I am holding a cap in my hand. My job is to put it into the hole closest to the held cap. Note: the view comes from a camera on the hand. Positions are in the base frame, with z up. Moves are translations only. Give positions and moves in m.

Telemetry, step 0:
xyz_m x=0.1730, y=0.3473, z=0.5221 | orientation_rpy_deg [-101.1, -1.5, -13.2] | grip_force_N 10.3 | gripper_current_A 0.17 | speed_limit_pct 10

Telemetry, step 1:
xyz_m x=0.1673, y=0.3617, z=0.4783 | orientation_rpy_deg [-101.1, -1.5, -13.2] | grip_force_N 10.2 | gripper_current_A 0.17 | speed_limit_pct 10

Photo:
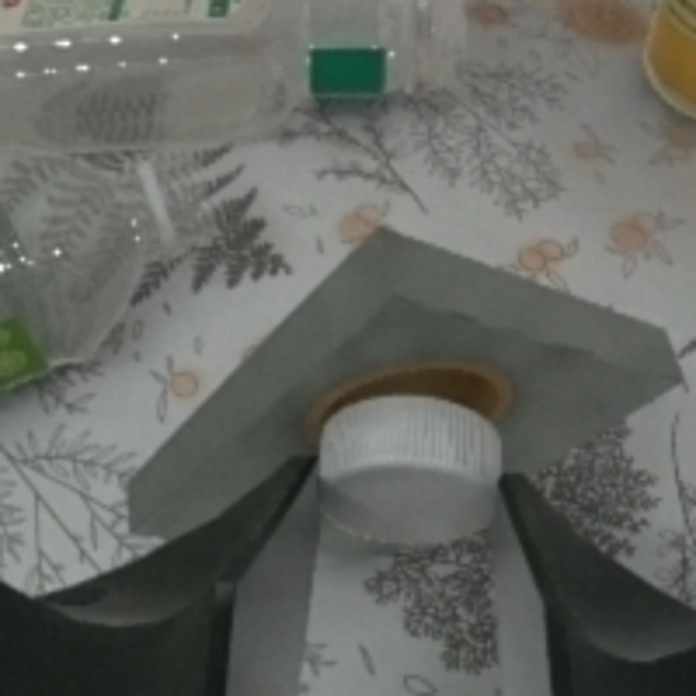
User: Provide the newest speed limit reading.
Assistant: 10%
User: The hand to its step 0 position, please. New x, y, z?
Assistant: x=0.1730, y=0.3473, z=0.5221
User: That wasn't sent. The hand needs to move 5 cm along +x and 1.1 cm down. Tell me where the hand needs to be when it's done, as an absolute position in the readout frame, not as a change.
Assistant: x=0.2173, y=0.3617, z=0.4673
